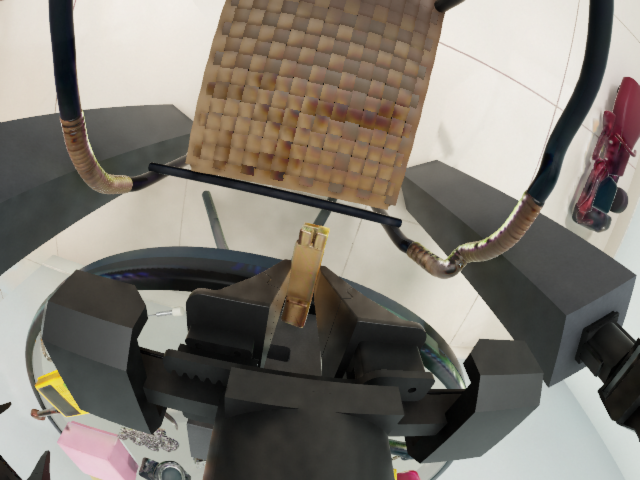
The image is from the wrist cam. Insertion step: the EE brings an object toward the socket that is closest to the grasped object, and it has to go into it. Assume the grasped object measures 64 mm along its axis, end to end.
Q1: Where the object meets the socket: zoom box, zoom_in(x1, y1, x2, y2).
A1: zoom_in(170, 200, 350, 380)
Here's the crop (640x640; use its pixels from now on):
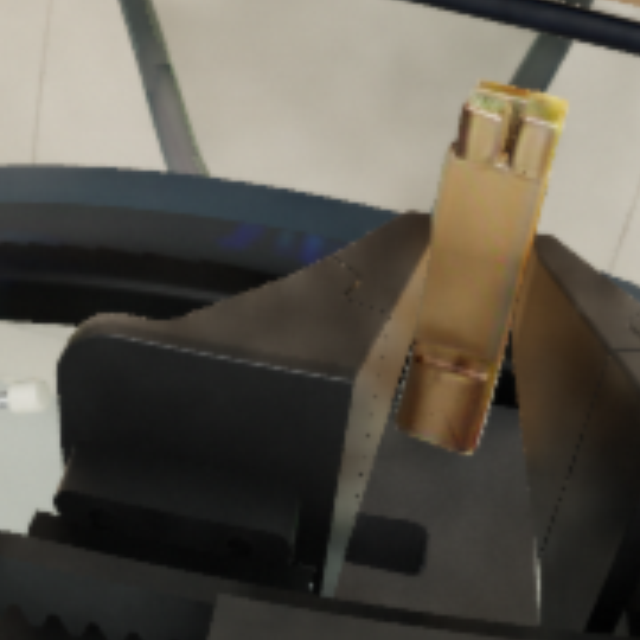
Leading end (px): (438, 429)
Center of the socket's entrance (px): (380, 542)
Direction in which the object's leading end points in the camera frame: [-0.22, 0.86, 0.46]
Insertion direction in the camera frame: [-0.22, 0.90, 0.38]
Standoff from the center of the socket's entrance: 3.12 cm
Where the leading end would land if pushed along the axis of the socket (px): (409, 555)

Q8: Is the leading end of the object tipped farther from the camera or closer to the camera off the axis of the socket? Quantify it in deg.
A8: Farther, 5°

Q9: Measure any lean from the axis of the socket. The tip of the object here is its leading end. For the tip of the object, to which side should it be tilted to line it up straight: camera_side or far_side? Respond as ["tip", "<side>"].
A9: ["tip", "camera_side"]

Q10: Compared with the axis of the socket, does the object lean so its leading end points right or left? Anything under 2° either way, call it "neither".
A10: neither

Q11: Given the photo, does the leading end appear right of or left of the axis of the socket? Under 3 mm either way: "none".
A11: Right

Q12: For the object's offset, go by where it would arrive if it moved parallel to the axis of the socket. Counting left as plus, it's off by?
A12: -5.8 mm
